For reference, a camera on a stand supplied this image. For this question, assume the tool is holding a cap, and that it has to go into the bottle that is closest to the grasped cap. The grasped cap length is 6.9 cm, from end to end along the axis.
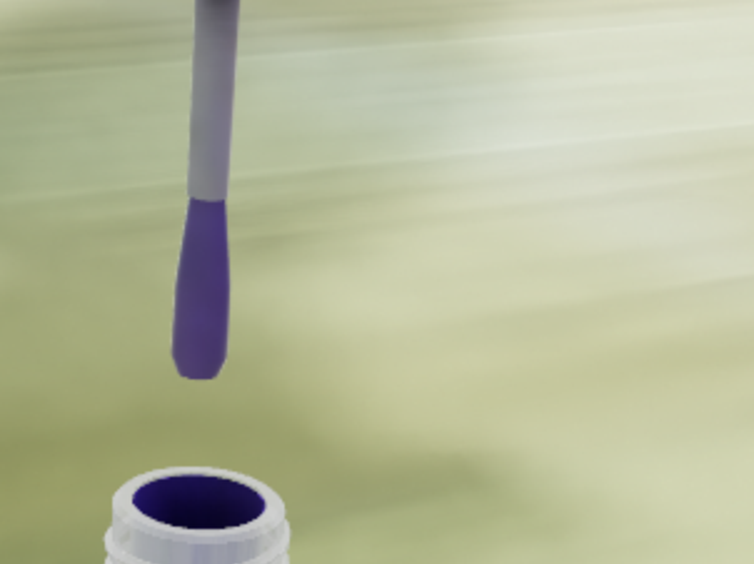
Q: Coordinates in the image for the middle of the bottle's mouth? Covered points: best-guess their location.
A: (199, 500)

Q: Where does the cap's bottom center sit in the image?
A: (198, 373)

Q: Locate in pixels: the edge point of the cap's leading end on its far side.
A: (198, 363)

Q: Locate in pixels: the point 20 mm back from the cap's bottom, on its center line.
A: (213, 79)

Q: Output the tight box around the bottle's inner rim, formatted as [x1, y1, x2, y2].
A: [134, 473, 264, 528]

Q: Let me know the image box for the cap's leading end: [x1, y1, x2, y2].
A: [169, 362, 226, 384]

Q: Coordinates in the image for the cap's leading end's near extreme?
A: (197, 384)

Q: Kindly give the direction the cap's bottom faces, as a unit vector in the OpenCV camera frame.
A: [-0.09, 0.87, 0.49]

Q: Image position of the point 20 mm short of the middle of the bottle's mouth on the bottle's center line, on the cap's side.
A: (213, 219)

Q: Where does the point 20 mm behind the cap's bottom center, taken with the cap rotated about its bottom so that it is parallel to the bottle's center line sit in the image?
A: (211, 80)

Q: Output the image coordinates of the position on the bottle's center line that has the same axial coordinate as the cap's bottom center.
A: (204, 390)

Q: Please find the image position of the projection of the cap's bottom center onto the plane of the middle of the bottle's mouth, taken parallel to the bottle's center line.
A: (193, 482)

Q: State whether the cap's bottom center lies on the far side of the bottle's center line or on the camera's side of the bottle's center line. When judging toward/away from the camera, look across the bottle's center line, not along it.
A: Far side

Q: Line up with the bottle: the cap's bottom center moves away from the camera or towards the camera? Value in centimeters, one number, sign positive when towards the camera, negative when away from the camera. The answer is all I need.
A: +0.3

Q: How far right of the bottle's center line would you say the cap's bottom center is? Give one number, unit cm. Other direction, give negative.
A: -0.1
